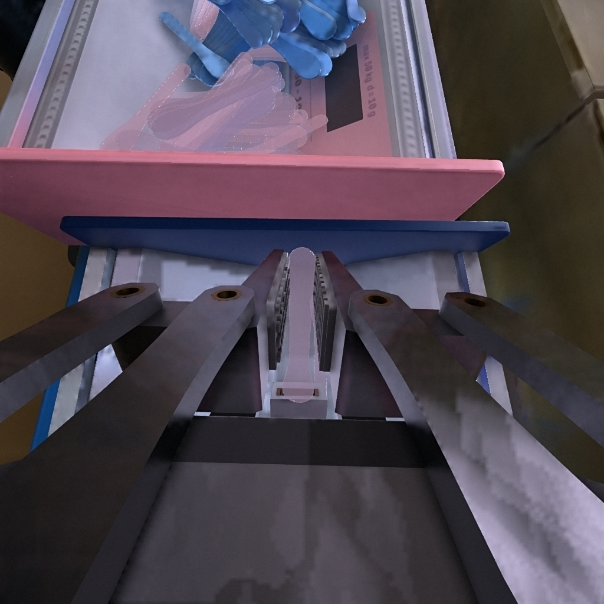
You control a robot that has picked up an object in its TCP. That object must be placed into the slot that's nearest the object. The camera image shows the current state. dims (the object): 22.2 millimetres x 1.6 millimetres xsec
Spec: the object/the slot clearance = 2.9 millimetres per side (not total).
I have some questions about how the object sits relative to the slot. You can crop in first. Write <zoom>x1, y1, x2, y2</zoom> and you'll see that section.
<zoom>230, 280, 400, 450</zoom>
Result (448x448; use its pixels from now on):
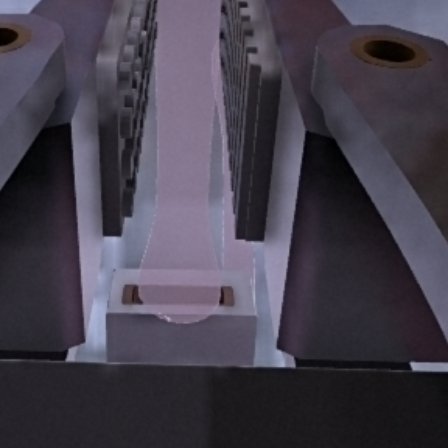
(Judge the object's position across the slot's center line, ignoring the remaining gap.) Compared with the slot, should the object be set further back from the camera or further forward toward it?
Further back
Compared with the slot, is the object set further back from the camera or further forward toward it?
Further forward
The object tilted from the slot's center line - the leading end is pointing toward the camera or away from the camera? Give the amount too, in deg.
18° away
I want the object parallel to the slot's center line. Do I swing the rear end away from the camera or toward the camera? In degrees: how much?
18° away
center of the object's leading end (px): (178, 321)
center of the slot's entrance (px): (178, 295)
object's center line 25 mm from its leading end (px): (179, 268)
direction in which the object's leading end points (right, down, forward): [-0.03, 0.81, 0.59]
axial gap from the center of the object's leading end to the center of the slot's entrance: 1 mm
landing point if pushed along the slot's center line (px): (178, 325)
